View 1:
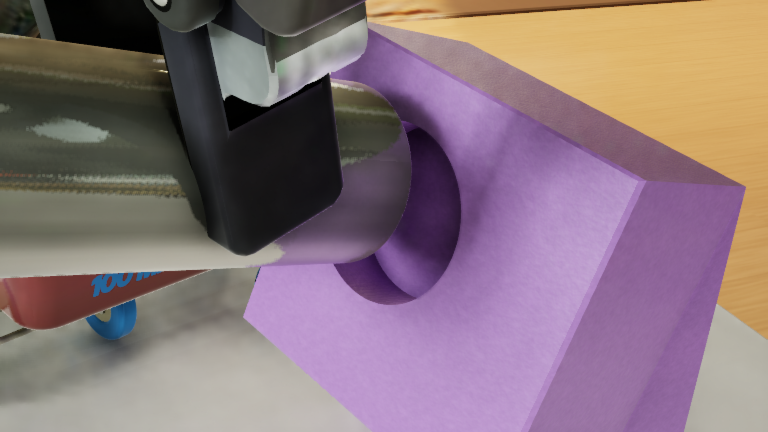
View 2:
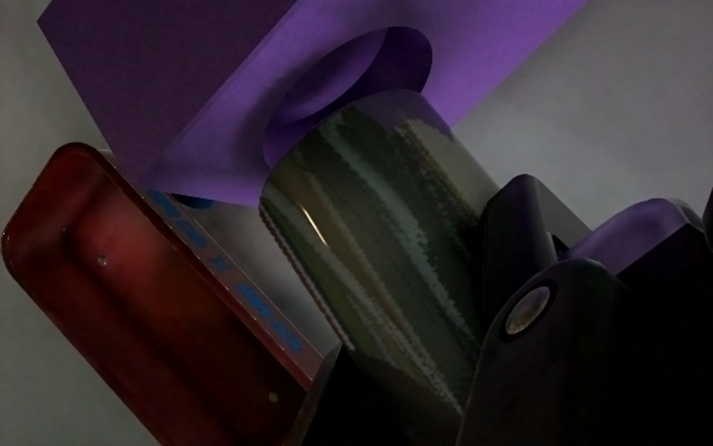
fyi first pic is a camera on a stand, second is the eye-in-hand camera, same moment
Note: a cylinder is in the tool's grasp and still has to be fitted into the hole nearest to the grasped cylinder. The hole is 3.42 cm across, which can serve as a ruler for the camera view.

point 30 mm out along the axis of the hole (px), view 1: (266, 211)
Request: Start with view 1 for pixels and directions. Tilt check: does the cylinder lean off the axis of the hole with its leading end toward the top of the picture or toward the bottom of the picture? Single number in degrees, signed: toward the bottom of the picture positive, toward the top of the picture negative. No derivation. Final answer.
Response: 0
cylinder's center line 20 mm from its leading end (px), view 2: (417, 259)
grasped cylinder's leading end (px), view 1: (344, 172)
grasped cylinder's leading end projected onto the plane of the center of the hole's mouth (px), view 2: (314, 121)
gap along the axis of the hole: 0.009 m
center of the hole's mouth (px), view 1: (387, 212)
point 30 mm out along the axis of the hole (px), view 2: (456, 242)
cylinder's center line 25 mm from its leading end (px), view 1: (237, 167)
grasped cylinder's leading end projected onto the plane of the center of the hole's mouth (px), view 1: (379, 174)
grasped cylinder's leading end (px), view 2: (345, 162)
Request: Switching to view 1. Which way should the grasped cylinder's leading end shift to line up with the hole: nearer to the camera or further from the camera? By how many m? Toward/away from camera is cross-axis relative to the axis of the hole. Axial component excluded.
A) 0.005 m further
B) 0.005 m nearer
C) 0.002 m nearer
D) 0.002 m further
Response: C
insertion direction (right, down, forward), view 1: [0.66, 0.00, 0.75]
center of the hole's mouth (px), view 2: (350, 107)
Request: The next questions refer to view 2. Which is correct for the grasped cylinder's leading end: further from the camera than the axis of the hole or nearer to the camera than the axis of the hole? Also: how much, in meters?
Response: 0.004 m nearer
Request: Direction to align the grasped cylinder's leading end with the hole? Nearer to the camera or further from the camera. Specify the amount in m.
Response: 0.004 m further
